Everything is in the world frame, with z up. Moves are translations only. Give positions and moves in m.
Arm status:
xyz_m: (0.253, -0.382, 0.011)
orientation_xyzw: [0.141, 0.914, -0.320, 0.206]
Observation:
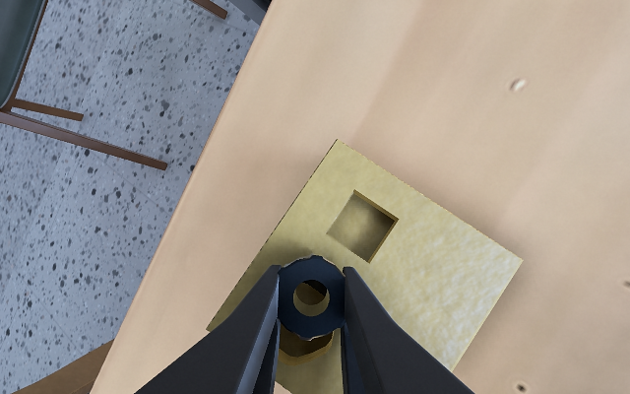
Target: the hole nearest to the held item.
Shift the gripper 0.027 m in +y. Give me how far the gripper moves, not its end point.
(0.000, 0.027, 0.000)
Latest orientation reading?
[0.141, 0.914, -0.320, 0.206]
